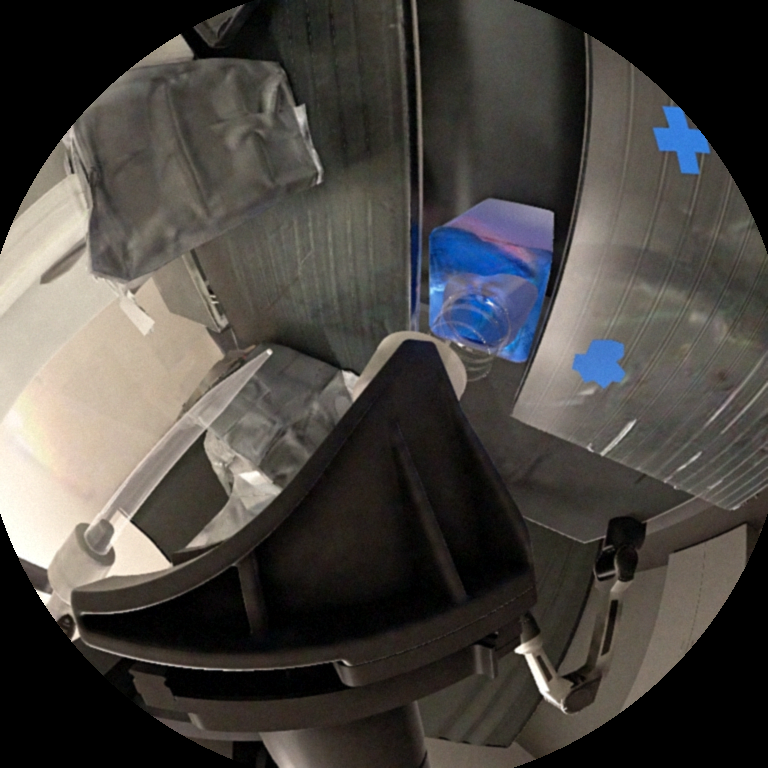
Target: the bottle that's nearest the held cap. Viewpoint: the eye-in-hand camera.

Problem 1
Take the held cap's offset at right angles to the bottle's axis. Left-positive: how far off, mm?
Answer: 10.0 mm

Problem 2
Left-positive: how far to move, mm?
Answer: -10.0 mm

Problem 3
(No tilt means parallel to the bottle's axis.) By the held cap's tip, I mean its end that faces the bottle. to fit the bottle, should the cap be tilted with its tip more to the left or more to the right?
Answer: right

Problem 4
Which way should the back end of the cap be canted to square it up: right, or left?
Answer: It should be canted left.

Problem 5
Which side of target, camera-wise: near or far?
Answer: Far.
